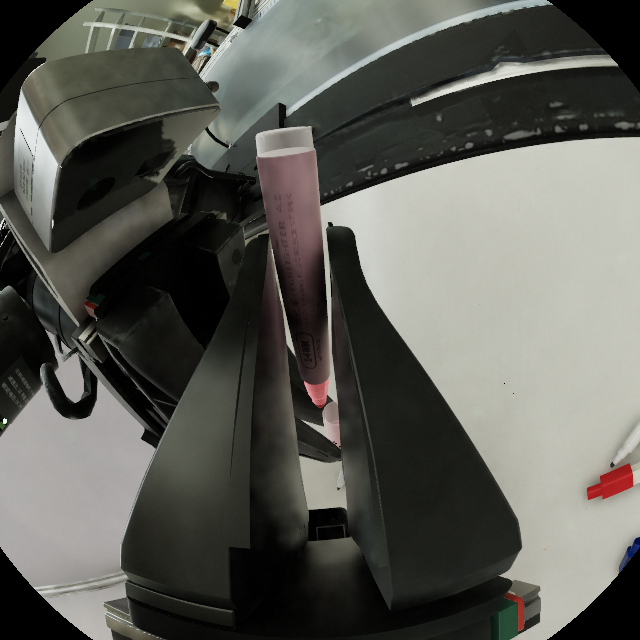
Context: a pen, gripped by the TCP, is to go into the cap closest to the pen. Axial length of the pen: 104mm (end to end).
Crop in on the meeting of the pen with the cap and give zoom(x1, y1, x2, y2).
zoom(270, 360, 370, 460)
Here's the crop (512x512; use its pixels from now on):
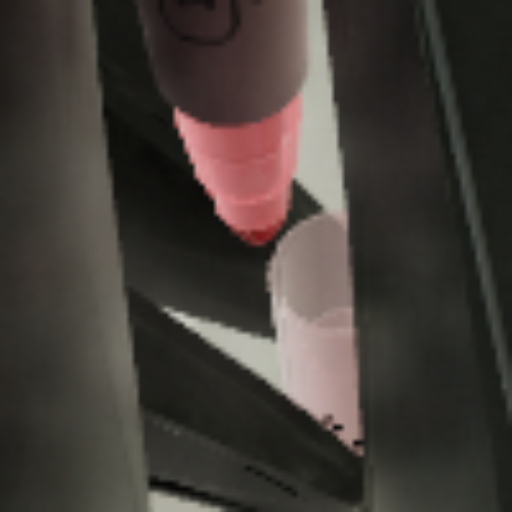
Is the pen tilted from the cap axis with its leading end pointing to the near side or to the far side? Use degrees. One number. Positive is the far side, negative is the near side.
0.2
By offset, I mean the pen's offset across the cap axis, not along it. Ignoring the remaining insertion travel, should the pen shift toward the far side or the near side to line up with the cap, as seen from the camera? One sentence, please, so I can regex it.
It should shift toward the near side.
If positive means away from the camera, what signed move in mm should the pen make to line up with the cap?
-4 mm
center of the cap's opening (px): (342, 272)
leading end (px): (256, 236)
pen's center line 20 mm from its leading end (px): (237, 113)
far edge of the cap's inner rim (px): (335, 218)
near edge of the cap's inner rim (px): (349, 329)
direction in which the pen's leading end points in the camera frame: [0.07, 0.72, 0.69]
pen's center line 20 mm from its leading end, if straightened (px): (236, 113)
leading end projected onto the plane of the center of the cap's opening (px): (257, 241)
